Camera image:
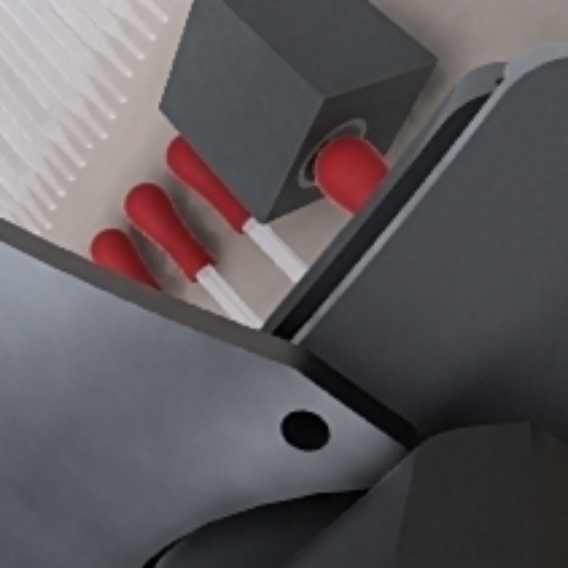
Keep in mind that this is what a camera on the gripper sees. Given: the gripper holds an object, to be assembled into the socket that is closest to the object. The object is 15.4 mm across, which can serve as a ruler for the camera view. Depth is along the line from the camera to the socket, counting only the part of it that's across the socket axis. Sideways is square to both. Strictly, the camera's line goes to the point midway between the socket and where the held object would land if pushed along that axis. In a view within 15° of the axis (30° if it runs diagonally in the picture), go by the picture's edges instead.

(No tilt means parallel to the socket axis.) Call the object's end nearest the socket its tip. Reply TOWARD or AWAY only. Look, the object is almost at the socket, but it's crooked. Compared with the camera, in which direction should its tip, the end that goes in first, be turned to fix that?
TOWARD
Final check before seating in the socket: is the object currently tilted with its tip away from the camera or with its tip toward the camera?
It is tilted with its tip 5.8° away from the camera.
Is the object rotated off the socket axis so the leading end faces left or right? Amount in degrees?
Right, 1.0°
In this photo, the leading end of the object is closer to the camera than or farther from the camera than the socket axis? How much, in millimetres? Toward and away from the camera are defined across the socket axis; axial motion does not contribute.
Closer, 7.3 mm
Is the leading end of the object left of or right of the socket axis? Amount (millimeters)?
0.0 mm
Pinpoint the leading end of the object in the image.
(327, 148)
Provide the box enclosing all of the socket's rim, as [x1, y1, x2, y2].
[303, 124, 361, 182]
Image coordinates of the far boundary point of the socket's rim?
(342, 163)
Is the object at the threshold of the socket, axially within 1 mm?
Yes
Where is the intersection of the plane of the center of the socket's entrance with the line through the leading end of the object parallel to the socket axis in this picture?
(324, 145)
